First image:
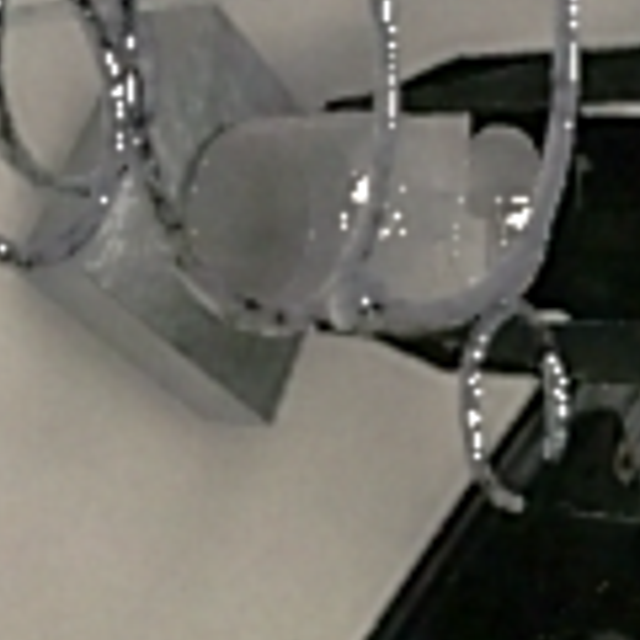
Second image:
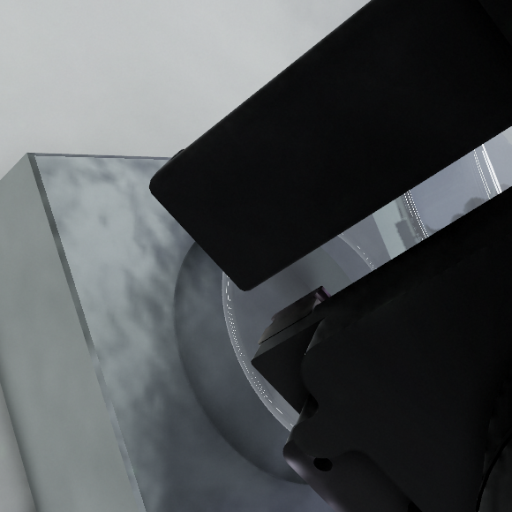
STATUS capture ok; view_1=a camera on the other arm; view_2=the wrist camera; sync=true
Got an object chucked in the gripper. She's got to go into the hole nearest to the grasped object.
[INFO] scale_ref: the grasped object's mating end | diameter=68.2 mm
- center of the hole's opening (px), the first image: [240, 222]
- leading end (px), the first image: [253, 216]
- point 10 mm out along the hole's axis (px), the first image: [259, 222]
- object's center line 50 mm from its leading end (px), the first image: [356, 215]
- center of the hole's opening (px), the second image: [291, 341]
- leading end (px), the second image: [326, 326]
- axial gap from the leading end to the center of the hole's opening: 0.010 m
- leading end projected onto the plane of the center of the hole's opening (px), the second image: [301, 339]
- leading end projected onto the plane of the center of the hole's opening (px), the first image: [235, 216]
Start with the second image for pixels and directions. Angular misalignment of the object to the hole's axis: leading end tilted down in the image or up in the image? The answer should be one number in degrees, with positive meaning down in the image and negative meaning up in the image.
0
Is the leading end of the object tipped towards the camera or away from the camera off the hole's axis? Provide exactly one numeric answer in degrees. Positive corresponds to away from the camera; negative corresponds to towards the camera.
-1
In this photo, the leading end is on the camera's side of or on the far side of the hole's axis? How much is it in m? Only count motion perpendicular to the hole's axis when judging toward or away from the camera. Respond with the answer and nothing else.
far side, 0.004 m
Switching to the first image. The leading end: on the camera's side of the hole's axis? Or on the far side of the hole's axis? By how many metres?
camera's side, 0.003 m
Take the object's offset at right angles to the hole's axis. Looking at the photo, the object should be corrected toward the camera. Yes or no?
No
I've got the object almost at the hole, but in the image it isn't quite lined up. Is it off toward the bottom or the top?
top
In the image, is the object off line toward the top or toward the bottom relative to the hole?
Toward the top
